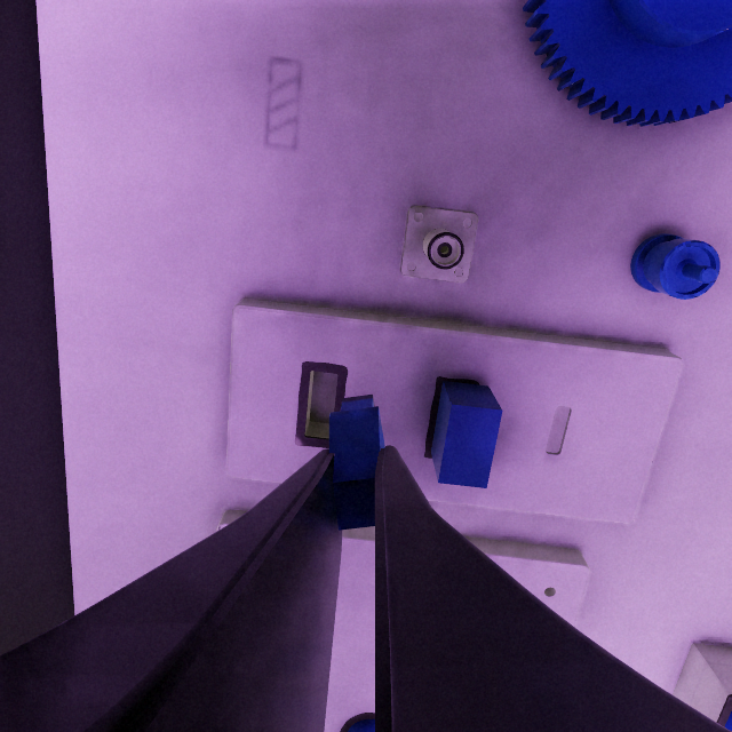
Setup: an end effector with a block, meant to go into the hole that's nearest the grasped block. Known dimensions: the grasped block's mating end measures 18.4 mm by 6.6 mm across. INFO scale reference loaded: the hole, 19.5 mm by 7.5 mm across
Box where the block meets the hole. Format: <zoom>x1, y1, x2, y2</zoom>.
<zoom>240, 270, 490, 520</zoom>
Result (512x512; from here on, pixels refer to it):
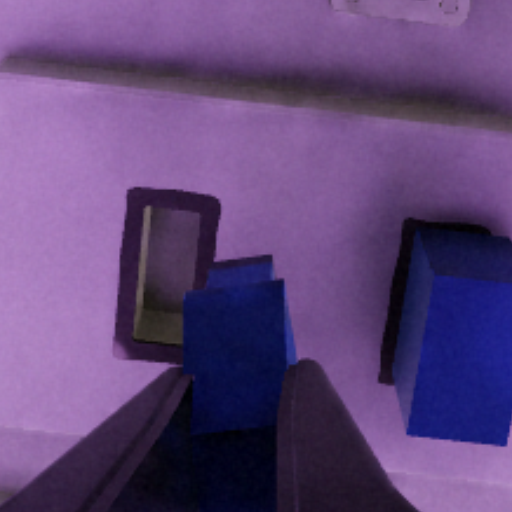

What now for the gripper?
Tilt the block's rear end 2.3 degrees toward the viewer, pivoting on its leading end. Roll it 15.6 degrees clockwise, as seen from its rear end. Move the block 11.5 mm to the left and 6.4 mm away from the viewer. Then guide it straight in.

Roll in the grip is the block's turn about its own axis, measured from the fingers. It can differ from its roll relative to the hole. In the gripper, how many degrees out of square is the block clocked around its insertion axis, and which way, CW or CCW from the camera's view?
4.2° CCW

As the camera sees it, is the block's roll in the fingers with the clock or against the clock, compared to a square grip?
against the clock

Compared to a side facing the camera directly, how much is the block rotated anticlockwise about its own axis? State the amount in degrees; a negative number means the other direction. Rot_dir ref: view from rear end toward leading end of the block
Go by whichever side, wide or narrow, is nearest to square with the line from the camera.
12.6
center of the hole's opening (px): [165, 278]
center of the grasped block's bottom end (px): [255, 336]
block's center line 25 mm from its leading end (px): [245, 472]
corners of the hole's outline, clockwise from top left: [143, 205], [201, 212], [187, 348], [131, 342]
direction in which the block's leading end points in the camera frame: [0.03, -0.34, 0.94]
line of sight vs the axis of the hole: 23.0 degrees
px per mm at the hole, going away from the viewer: 7.1
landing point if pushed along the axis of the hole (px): [260, 249]
